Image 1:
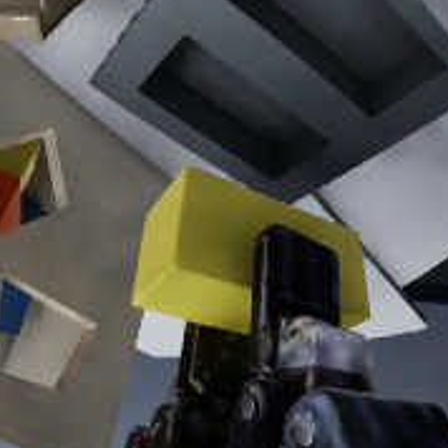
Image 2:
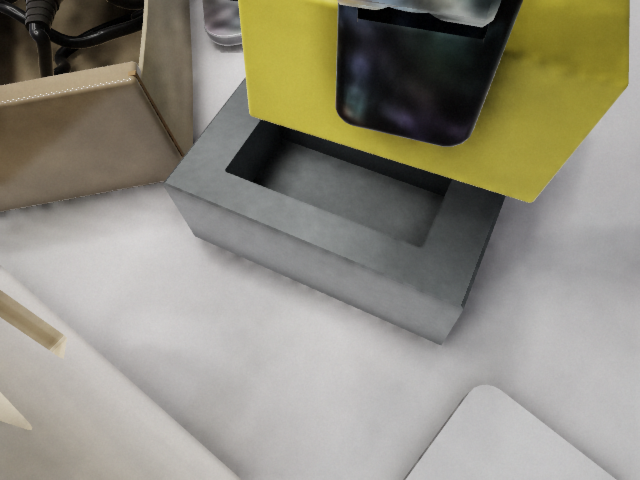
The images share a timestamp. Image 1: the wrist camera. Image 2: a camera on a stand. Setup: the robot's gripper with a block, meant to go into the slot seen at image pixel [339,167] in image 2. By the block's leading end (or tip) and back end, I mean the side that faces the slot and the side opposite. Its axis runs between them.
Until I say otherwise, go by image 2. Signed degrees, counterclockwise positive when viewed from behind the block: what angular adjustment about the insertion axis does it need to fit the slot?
-7

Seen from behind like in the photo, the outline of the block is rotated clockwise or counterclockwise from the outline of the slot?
counterclockwise

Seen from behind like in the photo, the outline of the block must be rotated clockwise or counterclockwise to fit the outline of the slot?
clockwise

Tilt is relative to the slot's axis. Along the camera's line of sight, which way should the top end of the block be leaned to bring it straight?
Toward the camera

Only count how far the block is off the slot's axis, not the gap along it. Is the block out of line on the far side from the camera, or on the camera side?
On the camera side, 8.8 mm.

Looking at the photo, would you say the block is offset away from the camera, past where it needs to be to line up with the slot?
No

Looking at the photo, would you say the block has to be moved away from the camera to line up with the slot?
Yes

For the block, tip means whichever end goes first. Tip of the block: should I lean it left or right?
Right.

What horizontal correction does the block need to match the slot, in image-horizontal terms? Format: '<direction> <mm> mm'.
left 14.4 mm

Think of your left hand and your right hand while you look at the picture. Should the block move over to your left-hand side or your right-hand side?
It should move over to the left-hand side.

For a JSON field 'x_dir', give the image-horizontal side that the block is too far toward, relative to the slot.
right
